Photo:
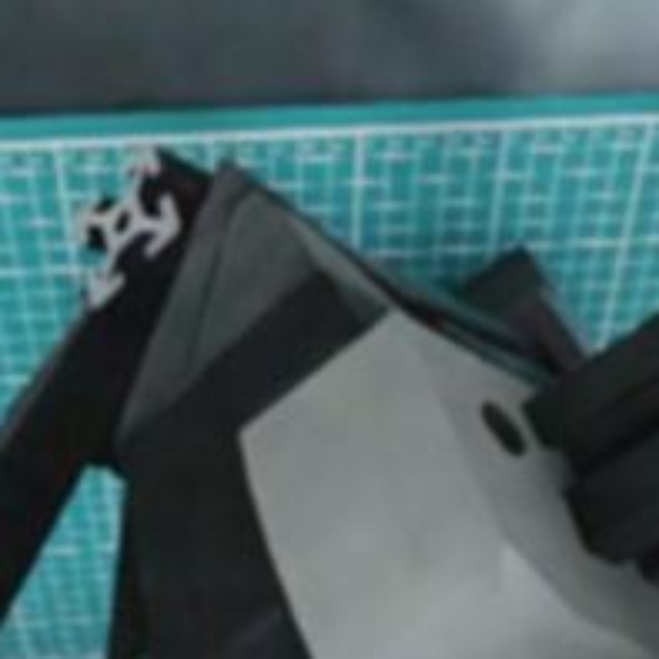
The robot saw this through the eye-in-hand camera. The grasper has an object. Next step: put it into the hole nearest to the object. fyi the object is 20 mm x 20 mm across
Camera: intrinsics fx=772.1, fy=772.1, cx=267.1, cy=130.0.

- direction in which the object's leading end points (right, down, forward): [0.65, 0.39, 0.65]
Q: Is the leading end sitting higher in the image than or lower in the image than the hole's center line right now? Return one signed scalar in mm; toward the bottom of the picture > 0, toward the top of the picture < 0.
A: 0.0
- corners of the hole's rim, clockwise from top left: (478, 376), (539, 335), (585, 404), (519, 445)
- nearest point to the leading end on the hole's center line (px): (511, 381)
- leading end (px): (512, 382)
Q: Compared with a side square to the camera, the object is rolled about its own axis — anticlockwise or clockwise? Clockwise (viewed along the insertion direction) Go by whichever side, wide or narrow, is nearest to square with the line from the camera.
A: clockwise
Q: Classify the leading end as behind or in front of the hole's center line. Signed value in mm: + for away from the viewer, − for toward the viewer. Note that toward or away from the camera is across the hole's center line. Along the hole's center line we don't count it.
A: -0.2
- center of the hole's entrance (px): (529, 389)
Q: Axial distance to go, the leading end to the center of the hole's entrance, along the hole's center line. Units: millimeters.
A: Unclear from this far: probably 0 to 20 mm. A closer look would settle it.
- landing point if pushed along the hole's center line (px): (530, 390)
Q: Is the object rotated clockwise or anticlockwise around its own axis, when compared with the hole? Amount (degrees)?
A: anticlockwise, 2°
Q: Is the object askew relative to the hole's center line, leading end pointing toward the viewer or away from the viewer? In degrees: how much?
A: toward, 6°
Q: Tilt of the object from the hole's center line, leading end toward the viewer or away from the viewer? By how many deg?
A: toward, 6°
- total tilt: 6°
